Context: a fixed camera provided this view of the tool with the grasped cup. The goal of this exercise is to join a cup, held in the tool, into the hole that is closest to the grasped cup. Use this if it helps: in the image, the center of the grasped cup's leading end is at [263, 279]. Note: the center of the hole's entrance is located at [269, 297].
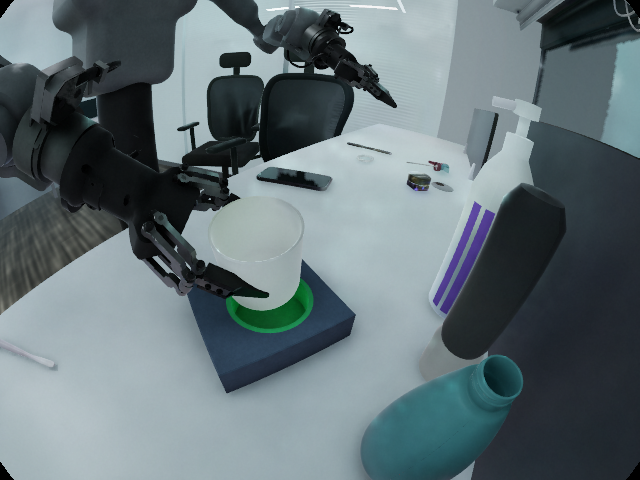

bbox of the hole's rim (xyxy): [230, 272, 308, 328]
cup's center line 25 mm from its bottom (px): [260, 264]
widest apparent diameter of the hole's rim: 78 px
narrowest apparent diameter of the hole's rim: 56 px
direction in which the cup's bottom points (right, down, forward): [-0.08, 0.69, 0.72]
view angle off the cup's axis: 35°
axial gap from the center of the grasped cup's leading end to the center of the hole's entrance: 0.97 cm
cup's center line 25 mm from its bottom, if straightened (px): [262, 260]
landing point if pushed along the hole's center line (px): [263, 286]

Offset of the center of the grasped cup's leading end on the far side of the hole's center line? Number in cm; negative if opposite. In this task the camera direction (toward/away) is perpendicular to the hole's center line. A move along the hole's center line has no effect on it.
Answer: +1.74

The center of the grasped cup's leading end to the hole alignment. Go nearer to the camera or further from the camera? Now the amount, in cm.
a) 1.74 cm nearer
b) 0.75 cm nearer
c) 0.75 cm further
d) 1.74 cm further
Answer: a

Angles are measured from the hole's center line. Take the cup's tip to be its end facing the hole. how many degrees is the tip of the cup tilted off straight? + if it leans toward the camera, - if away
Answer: -12°

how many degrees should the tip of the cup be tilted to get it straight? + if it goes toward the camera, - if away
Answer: +12°

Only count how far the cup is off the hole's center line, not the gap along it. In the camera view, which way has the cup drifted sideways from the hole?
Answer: To the left

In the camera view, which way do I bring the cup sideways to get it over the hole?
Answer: To the right
